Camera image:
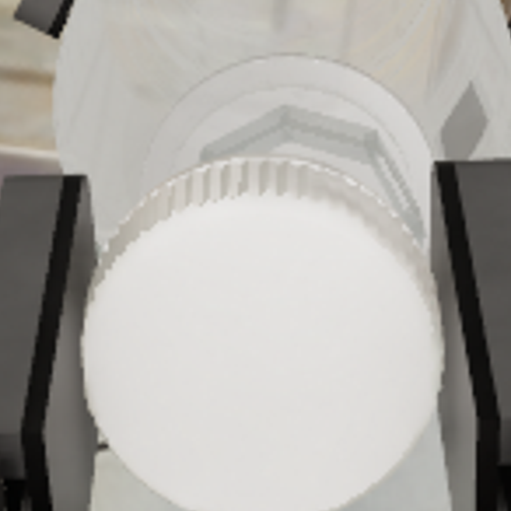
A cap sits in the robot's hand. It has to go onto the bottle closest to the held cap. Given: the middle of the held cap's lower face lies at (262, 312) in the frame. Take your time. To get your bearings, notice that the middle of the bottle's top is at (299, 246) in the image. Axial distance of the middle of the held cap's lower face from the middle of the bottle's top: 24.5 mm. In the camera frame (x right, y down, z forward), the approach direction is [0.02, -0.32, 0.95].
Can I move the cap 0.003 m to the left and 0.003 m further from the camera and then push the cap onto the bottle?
Not yet. That move goes the wrong way. Move the cap 0.003 m to the right and 0.003 m further from the camera. Then slide it straight on.
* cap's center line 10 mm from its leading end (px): (261, 359)
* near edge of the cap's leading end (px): (259, 149)
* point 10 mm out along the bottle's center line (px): (301, 282)
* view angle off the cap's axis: 22°
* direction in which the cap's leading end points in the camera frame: [0.03, -0.34, 0.94]
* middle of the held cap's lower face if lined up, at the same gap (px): (303, 340)
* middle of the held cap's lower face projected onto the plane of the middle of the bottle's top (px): (263, 221)
